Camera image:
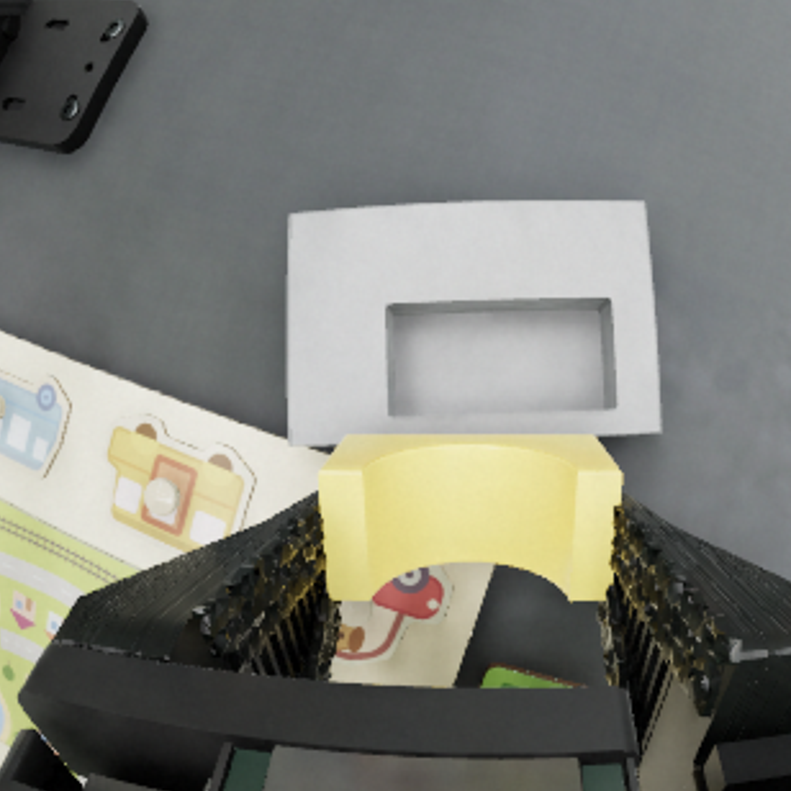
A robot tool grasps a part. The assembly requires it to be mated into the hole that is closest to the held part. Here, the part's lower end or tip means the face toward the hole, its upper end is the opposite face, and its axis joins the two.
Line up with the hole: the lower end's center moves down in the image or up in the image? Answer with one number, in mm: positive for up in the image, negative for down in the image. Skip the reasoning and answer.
33.6
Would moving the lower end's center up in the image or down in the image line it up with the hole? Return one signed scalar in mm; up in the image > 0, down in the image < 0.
33.6
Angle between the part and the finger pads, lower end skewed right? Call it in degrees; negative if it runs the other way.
-2
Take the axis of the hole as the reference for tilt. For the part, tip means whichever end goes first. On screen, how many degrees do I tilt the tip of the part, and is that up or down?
15°, down
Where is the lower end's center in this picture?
(470, 492)
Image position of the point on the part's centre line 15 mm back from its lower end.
(470, 516)
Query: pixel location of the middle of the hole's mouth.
(501, 355)
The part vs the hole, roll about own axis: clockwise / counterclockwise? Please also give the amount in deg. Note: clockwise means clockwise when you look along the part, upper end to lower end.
2° clockwise
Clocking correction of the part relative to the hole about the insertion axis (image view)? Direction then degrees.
CCW 2 deg
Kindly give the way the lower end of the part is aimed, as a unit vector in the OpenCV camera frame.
[-0.01, -0.23, 0.97]
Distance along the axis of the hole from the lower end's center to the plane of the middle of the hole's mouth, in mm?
Hard to tell from nearly end-on: probably 0 to 13 mm. A look from the side would help.
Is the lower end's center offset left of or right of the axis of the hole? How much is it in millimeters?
7.9 mm left
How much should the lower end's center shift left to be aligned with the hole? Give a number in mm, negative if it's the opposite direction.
-7.9
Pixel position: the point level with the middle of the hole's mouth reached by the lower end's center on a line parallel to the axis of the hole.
(470, 488)
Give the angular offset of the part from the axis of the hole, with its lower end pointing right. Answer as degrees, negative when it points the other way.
0
